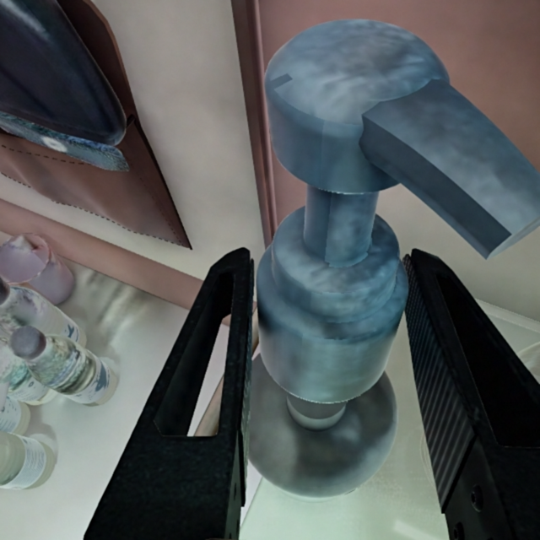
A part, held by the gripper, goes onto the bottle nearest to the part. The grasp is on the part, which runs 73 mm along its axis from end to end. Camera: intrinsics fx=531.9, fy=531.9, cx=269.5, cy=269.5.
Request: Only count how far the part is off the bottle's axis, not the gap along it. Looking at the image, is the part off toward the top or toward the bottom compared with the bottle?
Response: It's off toward the bottom of the image.
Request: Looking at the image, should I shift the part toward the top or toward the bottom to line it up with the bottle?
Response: Shift it toward the top of the image.
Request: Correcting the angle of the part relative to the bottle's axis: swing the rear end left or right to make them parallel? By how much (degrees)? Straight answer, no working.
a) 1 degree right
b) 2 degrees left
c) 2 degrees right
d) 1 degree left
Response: b
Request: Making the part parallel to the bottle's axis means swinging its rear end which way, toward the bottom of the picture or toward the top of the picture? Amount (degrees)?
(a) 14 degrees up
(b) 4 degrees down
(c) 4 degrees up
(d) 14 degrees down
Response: d
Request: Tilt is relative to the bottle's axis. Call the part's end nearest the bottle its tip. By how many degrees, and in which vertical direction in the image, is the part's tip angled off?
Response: 14° down
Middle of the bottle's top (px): (317, 386)
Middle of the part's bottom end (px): (323, 344)
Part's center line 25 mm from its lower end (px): (331, 278)
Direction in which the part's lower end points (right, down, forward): [0.02, 0.62, 0.78]
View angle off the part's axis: 31 degrees
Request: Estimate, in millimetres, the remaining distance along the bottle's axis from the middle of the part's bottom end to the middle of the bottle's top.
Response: Can't tell exactly from nearly end-on: about 71 to 92 mm. A look from the side would settle it.
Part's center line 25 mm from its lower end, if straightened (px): (327, 306)
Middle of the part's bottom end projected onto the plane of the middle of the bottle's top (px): (316, 405)
